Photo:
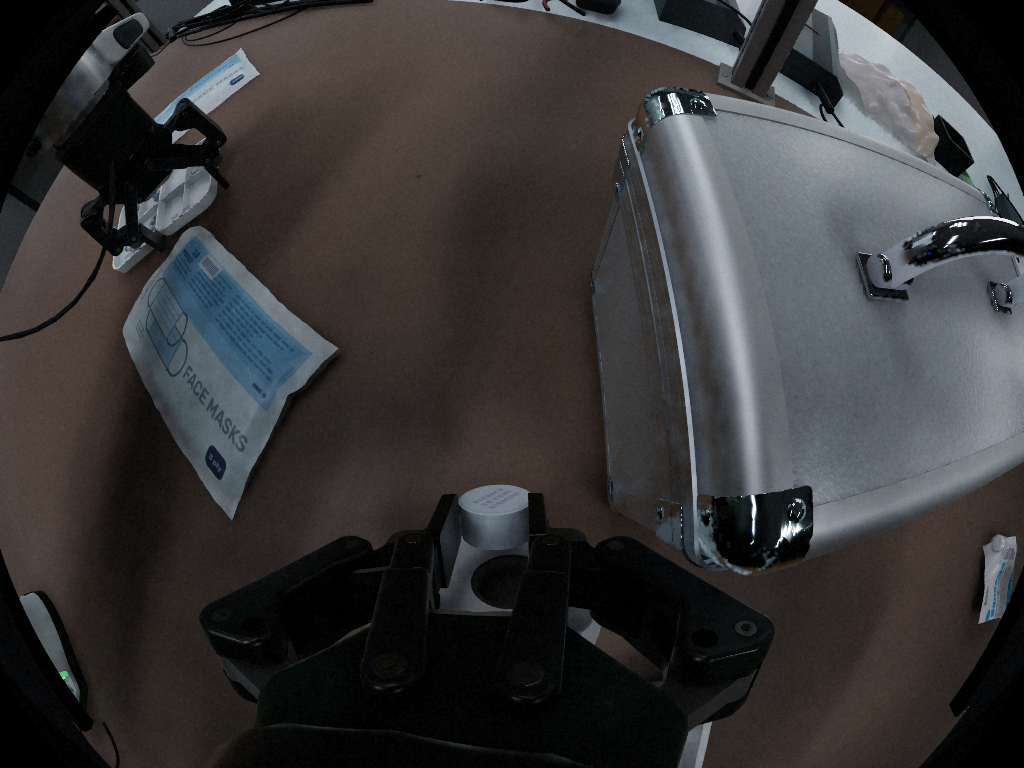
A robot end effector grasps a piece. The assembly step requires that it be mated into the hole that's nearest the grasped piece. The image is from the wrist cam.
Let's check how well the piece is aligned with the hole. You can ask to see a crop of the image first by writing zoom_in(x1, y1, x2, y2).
zoom_in(430, 460, 610, 640)
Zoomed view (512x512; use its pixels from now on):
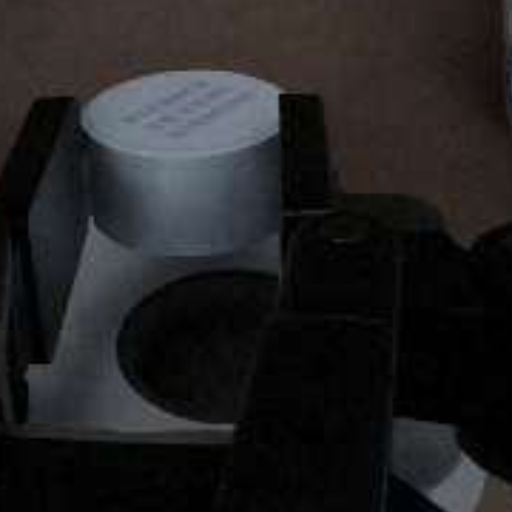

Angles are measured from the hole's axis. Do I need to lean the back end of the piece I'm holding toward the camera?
Yes.

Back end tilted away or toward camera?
away

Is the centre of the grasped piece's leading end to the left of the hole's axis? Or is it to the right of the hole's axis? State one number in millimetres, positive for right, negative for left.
-4

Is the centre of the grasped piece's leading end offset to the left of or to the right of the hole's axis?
left

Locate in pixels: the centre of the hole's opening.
(230, 341)

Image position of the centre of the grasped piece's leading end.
(193, 204)

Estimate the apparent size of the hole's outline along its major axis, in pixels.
204 px

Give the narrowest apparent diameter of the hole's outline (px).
138 px

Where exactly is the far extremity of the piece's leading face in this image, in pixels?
(192, 160)

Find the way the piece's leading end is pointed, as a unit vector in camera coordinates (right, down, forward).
[0.05, 0.99, 0.13]

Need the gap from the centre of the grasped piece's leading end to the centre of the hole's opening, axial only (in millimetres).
29 mm

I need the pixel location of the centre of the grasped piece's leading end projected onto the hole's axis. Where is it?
(222, 200)

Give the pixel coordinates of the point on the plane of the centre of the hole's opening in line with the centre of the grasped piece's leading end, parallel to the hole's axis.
(203, 345)

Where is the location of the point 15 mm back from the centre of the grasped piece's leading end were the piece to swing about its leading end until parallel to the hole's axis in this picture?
(188, 120)
